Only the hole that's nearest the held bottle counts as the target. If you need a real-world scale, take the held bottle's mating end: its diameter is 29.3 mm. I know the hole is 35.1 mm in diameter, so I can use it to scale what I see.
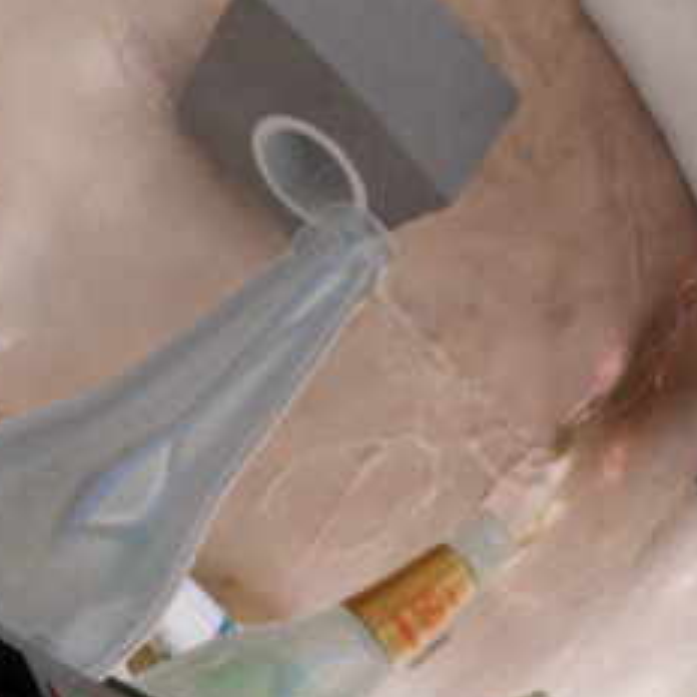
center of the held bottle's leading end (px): [361, 234]
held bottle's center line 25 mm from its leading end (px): [311, 290]
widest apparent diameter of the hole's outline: 116 px
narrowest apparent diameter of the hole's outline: 62 px
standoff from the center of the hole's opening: 0 mm
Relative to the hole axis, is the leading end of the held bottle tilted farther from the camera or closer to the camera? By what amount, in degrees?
0°
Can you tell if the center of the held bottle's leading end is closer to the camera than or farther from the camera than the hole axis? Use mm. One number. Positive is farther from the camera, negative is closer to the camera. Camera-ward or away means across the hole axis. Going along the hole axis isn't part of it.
2
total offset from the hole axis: 24 mm
